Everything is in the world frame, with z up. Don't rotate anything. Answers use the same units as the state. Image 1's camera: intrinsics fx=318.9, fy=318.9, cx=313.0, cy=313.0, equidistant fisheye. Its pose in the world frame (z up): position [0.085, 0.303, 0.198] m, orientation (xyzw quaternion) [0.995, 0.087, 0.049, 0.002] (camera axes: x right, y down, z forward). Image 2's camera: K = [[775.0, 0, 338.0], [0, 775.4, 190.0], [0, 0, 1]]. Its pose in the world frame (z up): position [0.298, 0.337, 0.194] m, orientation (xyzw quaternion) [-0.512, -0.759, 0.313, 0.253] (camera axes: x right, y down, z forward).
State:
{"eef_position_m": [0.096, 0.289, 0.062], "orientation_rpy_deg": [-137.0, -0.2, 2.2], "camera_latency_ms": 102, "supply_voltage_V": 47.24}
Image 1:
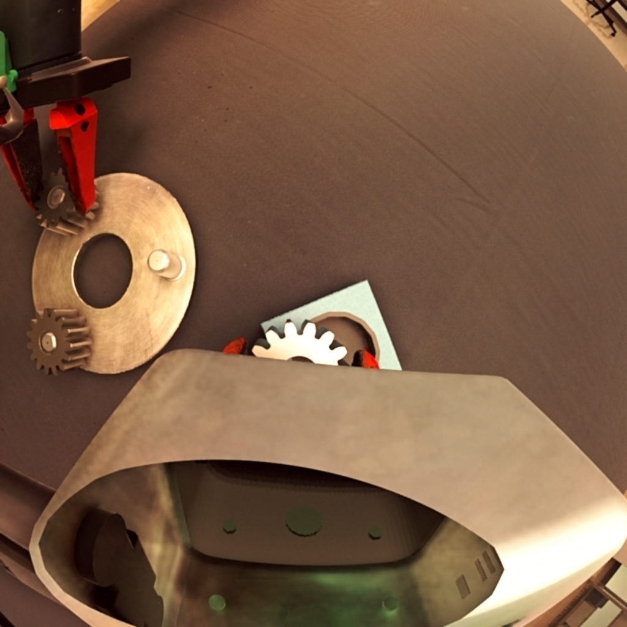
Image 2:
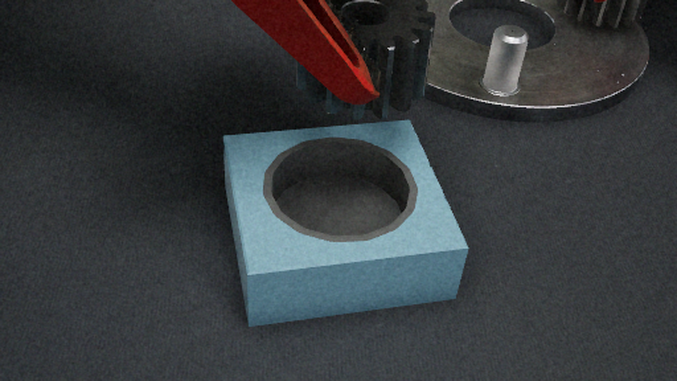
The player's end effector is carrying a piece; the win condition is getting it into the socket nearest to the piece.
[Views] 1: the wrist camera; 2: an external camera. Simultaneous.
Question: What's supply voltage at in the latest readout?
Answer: 47.24 V
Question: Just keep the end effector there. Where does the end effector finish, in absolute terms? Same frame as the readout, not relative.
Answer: [0.096, 0.289, 0.062]
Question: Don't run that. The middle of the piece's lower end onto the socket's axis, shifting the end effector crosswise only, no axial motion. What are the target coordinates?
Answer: [0.119, 0.292, 0.062]
